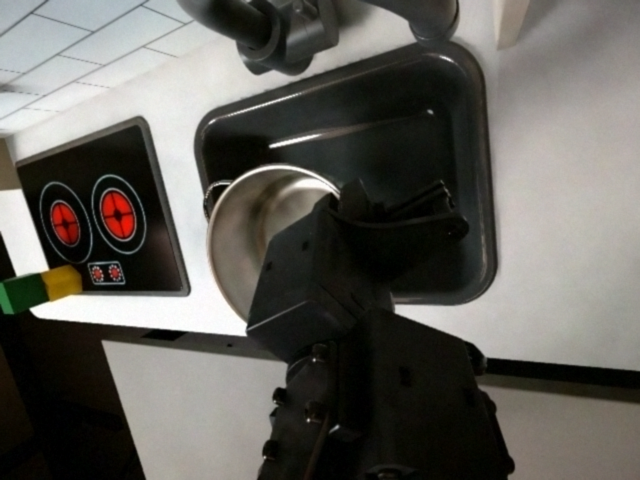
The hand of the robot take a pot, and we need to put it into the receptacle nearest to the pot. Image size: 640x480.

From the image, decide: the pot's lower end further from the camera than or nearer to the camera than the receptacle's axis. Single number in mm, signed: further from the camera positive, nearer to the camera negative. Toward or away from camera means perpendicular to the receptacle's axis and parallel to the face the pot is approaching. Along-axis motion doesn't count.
13

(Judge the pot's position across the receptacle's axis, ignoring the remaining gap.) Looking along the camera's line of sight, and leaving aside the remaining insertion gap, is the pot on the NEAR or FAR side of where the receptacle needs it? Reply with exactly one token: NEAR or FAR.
FAR

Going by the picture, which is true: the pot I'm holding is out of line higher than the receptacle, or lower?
lower

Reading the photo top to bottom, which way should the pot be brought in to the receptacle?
Toward the top

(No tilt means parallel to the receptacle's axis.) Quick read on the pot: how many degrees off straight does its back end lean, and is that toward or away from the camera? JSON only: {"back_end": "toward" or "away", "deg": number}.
{"back_end": "toward", "deg": 4.3}

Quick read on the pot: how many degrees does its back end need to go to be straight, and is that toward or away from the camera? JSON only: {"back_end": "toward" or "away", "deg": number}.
{"back_end": "away", "deg": 4.3}
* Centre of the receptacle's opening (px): (319, 199)
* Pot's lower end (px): (313, 241)
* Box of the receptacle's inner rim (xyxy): [192, 40, 486, 297]
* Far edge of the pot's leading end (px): (267, 261)
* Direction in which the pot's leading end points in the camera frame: [0.37, -0.21, 0.90]
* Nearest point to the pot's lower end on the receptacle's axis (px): (312, 202)
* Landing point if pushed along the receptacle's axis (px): (320, 237)
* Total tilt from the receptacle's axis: 4.3°
